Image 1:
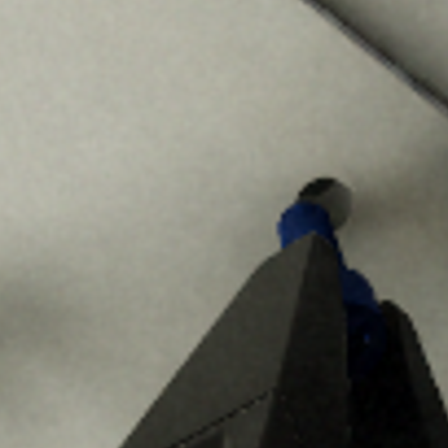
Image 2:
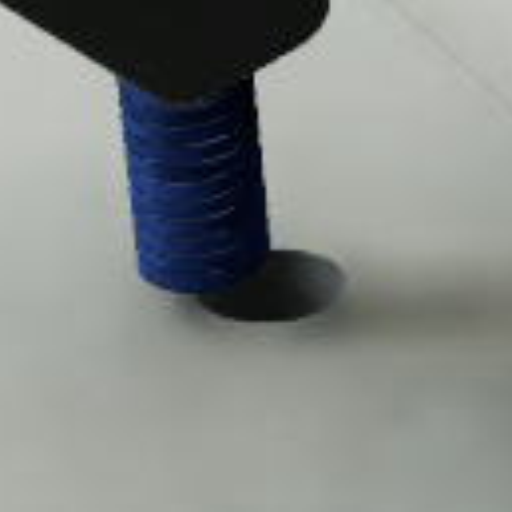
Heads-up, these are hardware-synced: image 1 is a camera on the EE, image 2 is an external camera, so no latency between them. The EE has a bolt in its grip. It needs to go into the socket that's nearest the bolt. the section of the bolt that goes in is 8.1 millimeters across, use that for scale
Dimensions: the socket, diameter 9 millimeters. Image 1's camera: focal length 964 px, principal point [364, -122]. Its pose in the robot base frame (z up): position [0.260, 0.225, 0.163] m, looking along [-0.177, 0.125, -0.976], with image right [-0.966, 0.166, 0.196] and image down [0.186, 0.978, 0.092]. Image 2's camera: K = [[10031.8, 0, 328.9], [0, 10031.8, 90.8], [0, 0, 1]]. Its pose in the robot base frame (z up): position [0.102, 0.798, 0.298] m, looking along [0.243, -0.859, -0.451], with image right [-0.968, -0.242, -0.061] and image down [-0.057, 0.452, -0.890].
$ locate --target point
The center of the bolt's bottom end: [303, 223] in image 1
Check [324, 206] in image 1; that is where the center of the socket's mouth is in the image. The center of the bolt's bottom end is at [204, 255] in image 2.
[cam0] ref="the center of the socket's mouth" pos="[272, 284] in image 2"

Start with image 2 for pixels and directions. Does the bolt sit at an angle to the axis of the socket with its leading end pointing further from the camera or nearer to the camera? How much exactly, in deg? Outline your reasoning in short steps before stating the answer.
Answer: Leading end at [204, 255]
10 mm back along its center line: [189, 115]
If it were straight, that would be at [192, 105]
The difference has a component of 8.4 px nearer to the camera
At about 7.7 px/mm, that's 8.4 / 7.7 = 1.1 mm
Its tail end leans asin(1.1 / 10) = 6° that way, so its leading end points further from the camera
=> further, 6 deg
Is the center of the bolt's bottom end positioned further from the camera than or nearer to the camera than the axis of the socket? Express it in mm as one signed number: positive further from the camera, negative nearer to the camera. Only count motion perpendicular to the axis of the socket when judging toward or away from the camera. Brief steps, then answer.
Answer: Image 2: leading end at [204, 255], socket at [272, 284]
Image 1: leading end at [303, 223], socket at [324, 206]
Let g be the gap along the axis, d the offset away from image 2's camera, and s the offset to the right in image 2
s ≈ -3.9 mm
In image 2 it looks 2.0 mm out along the axis: 0.88 g + 0.47 d = 2.0
In image 1 it looks 1.1 mm out along the axis: 0.43 g - 0.89 d - 0.12 s = 1.1
Solving: g = 2.1 mm, d = 0.3 mm
=> 0.3
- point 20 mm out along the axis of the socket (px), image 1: [347, 268]
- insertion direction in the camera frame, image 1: [-0.20, -0.09, 0.98]
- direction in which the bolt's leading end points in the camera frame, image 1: [-0.22, -0.20, 0.95]
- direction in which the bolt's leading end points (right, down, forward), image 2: [0.08, 0.83, 0.55]
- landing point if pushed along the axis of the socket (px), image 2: [206, 287]
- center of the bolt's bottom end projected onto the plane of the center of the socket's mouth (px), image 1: [301, 217]
